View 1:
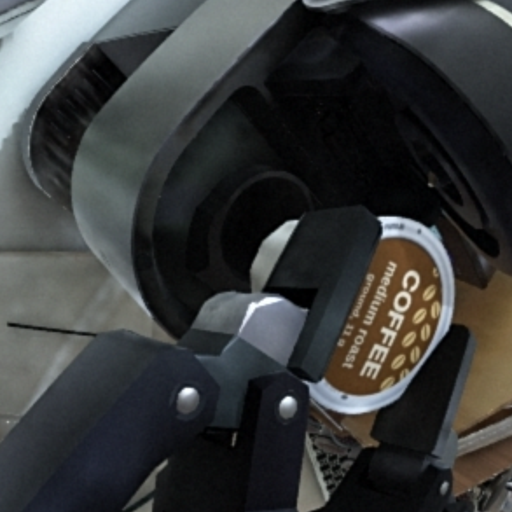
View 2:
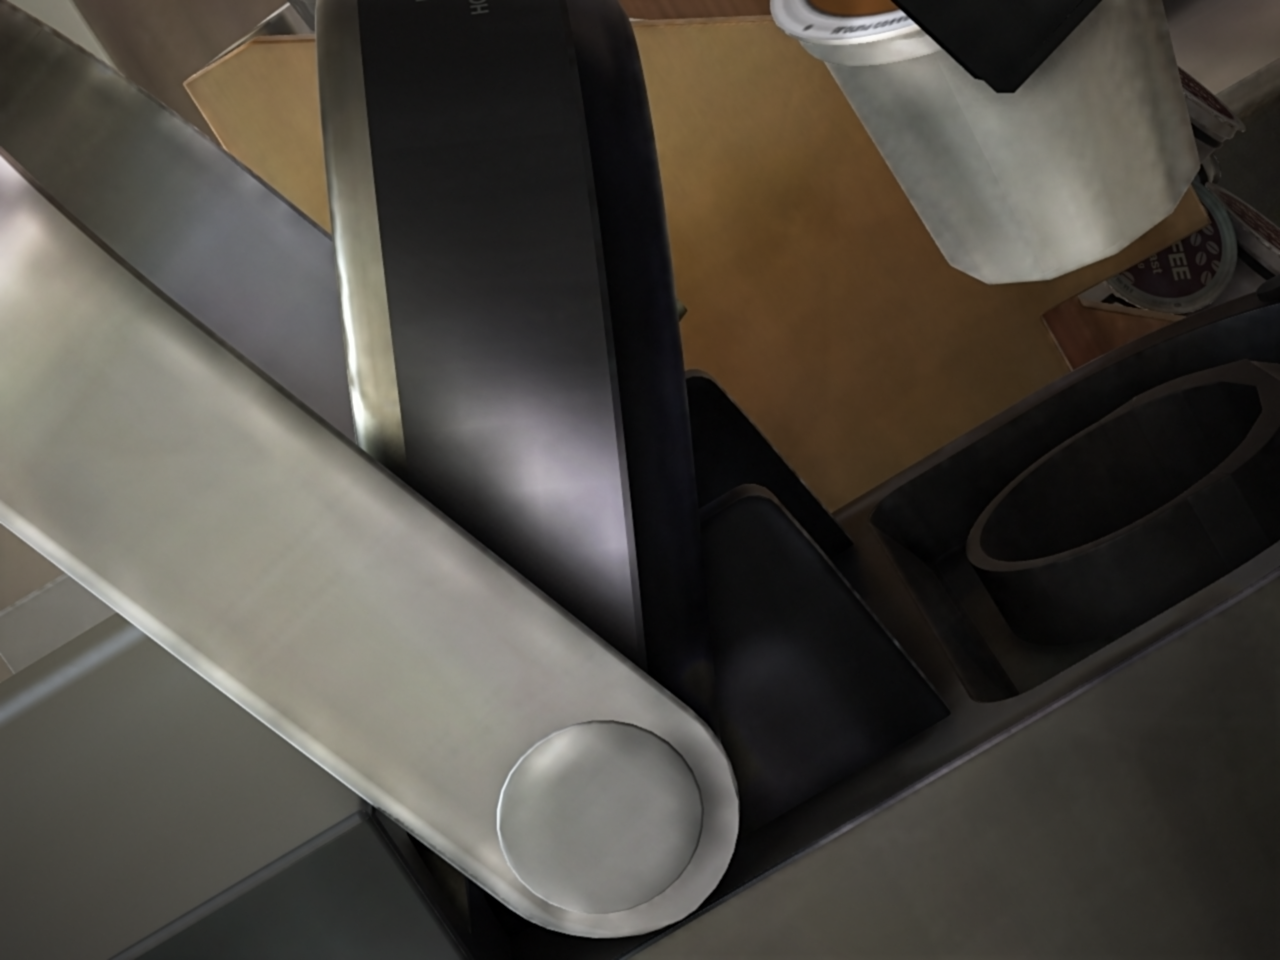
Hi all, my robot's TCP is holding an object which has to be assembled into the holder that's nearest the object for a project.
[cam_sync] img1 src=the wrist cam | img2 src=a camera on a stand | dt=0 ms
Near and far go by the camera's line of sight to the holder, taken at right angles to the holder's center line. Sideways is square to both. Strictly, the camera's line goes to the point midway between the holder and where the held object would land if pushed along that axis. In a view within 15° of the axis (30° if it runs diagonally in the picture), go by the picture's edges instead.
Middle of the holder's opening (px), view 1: [268, 231]
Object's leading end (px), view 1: [300, 274]
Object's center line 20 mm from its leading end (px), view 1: [332, 292]
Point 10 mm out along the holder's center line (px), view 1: [282, 239]
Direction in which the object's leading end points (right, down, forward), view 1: [-0.53, -0.20, 0.82]
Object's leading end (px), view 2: [1073, 204]
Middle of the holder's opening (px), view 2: [1119, 471]
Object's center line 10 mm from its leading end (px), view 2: [1046, 144]
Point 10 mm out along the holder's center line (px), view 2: [1087, 414]
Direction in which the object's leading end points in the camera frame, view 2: [0.44, 0.76, 0.49]
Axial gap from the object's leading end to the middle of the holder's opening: 0.041 m
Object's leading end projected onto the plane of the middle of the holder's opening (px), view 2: [1211, 452]
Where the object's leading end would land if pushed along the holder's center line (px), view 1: [233, 236]

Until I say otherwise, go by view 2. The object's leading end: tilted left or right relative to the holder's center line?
Left

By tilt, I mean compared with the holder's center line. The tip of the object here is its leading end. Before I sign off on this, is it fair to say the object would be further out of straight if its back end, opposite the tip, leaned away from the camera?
No

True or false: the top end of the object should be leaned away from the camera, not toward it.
True

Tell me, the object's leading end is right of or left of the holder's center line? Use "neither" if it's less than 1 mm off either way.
Right

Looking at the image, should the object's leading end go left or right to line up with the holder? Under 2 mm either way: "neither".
Left

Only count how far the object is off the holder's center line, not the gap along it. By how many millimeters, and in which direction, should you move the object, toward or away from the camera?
11 mm away from the camera

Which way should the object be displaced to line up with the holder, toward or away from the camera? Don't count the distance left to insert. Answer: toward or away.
away
